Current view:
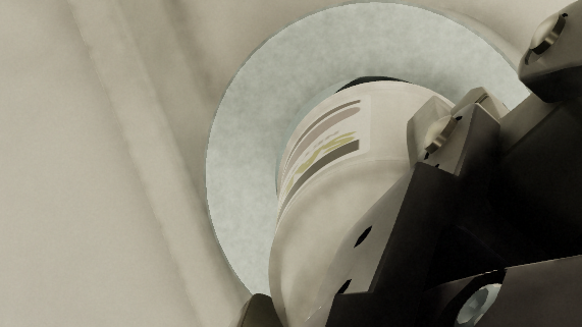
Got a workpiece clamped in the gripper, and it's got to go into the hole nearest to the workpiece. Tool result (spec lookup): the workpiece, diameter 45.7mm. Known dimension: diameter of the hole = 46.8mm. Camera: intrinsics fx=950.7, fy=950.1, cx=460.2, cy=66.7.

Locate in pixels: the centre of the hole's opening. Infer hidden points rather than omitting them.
(375, 179)

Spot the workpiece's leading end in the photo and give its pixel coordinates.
(386, 185)

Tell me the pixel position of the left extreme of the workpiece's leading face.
(278, 188)

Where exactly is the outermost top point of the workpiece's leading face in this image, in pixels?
(386, 80)

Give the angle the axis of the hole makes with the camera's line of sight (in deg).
15 deg

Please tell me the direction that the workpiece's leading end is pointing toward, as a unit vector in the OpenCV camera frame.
[-0.08, -0.17, 0.98]

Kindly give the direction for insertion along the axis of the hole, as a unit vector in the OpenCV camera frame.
[0.11, -0.05, 0.99]

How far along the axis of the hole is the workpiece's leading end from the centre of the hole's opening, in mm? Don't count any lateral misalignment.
Unclear from nearly end-on: probably 7 to 30 mm. A side view would settle it.

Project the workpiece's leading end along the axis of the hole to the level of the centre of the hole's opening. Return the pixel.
(395, 176)

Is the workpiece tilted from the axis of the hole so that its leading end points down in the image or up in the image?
up

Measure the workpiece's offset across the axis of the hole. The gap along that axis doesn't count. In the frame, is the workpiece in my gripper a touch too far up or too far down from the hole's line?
up

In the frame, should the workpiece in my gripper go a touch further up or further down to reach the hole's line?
down

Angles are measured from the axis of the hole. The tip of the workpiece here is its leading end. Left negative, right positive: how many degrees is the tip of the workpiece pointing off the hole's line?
-11°
